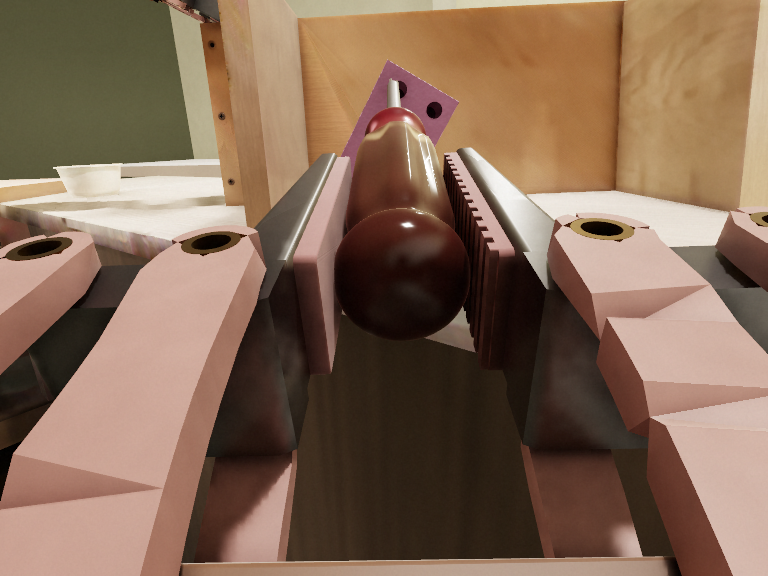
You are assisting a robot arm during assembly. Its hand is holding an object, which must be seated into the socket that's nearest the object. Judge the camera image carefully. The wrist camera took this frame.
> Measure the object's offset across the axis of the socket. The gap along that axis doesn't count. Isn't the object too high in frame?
Yes
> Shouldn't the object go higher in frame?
No
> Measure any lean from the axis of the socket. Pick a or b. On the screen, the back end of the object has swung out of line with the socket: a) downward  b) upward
a
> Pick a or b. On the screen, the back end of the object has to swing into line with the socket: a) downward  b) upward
b
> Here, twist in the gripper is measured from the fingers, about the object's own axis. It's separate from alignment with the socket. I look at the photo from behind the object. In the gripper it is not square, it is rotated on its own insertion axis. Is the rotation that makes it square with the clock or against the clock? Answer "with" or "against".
against
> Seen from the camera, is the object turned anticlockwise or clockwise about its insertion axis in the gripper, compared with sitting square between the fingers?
Clockwise
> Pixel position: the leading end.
(392, 83)
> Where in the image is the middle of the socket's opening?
(399, 89)
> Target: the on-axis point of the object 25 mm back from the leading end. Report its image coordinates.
(393, 92)
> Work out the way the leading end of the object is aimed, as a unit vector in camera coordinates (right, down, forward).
[0.01, -0.56, 0.83]
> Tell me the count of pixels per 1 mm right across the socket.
1.8
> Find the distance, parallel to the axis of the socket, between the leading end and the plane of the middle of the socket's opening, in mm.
Unclear when looking along the axis: about 11 to 38 mm. A side view would settle it.
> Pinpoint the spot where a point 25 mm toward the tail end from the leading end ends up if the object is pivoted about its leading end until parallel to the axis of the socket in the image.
(393, 76)
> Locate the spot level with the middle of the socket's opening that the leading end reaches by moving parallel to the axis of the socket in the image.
(392, 86)
